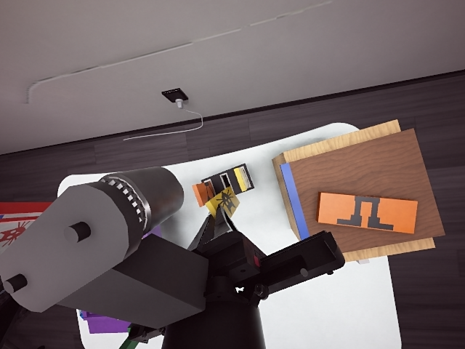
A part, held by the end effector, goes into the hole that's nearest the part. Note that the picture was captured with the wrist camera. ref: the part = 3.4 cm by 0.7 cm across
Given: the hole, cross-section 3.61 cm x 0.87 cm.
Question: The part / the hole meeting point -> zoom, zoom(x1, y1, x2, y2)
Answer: zoom(190, 150, 290, 250)
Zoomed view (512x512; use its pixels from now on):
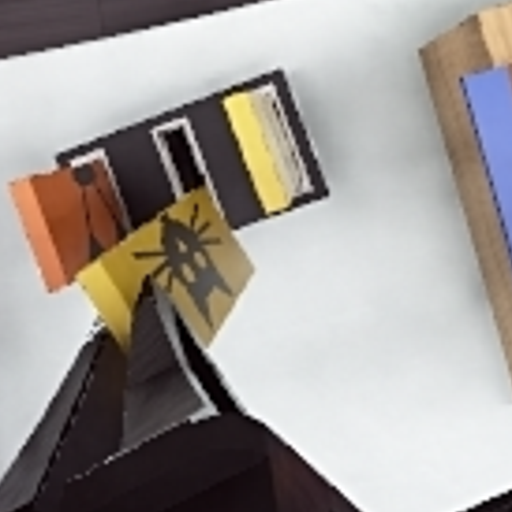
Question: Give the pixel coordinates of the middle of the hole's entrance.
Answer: (188, 175)
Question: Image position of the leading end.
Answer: (221, 232)
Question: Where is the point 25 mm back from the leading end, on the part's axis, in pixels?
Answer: (203, 252)
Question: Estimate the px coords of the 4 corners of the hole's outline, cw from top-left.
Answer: (157, 132), (182, 122), (219, 218), (193, 227)
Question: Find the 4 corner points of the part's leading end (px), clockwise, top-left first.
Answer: (186, 195), (202, 184), (257, 270), (239, 280)
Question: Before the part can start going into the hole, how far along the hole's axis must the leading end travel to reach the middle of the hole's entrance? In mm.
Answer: Can't tell exactly from nearly end-on: roughly 19 to 47 mm. A look from the side would settle it.
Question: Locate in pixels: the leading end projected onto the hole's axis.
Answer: (176, 181)
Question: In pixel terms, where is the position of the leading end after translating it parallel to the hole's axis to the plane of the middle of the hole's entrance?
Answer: (229, 222)
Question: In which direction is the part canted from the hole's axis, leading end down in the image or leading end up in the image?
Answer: up
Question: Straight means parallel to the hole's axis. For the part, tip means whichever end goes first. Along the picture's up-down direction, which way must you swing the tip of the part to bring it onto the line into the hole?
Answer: Downward
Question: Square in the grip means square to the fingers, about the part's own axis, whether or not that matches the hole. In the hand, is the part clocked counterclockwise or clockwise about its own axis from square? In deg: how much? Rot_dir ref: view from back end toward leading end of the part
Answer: 0°
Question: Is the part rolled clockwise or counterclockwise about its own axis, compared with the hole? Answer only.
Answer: counterclockwise
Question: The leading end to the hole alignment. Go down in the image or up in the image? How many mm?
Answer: 17.2 mm up
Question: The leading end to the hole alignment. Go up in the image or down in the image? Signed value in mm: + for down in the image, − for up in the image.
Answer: -17.2
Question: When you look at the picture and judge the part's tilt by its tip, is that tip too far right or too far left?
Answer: The tip is too far right.
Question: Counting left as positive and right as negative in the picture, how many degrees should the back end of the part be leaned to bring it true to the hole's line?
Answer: -5°
